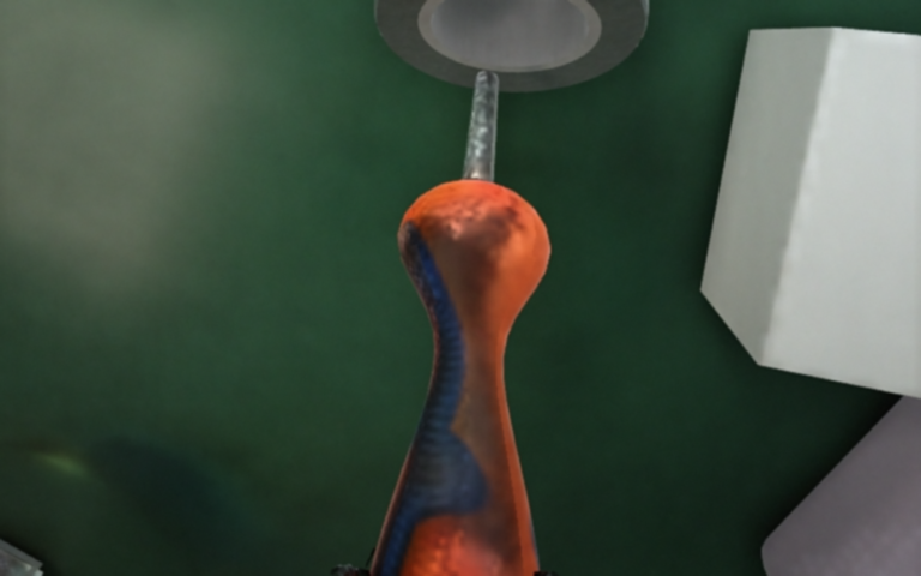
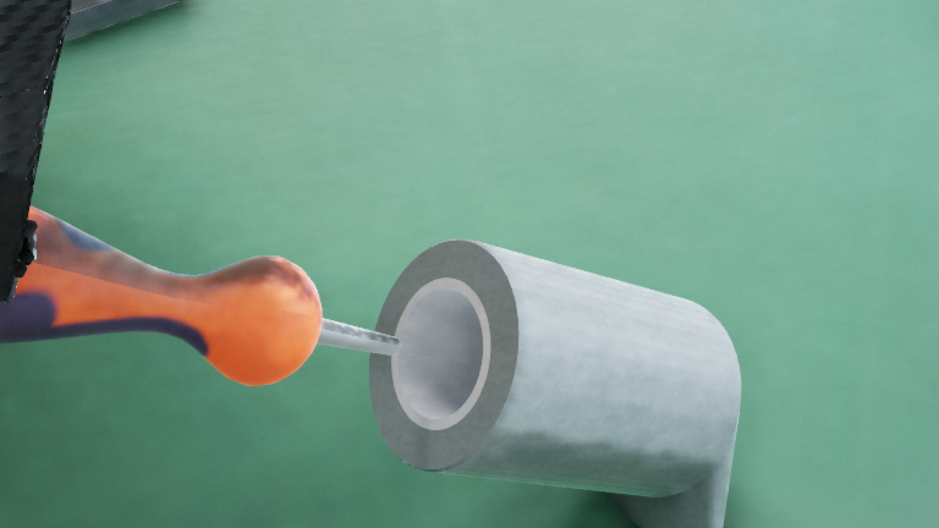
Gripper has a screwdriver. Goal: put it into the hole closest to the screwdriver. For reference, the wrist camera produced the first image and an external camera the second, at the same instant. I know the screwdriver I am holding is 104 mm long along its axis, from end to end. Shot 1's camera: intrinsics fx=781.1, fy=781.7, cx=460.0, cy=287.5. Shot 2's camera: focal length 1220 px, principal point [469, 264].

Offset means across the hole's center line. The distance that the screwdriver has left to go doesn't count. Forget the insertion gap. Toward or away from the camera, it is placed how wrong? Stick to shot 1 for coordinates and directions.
Too far away from the camera
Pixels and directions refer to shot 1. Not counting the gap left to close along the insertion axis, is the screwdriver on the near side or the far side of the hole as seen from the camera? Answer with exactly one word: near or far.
far
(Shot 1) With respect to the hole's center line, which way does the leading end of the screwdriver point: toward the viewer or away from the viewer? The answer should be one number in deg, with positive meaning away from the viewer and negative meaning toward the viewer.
-0.8
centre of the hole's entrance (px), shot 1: [509, 29]
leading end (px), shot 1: [487, 74]
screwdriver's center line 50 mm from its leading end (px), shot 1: [462, 440]
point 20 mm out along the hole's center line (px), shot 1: [502, 164]
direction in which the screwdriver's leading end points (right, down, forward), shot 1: [0.07, -0.98, 0.21]
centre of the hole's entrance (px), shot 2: [438, 352]
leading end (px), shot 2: [396, 346]
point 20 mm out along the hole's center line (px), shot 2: [336, 333]
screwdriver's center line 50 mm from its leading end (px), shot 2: [96, 292]
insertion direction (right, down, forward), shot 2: [0.75, 0.19, 0.64]
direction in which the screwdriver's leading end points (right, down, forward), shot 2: [0.76, 0.19, 0.63]
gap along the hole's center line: 6.1 mm
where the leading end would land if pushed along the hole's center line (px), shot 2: [426, 352]
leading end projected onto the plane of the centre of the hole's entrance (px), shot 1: [489, 35]
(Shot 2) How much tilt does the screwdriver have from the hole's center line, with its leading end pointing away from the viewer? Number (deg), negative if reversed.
-0.8
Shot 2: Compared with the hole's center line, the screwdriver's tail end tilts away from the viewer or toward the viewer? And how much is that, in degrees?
away, 0.8 degrees
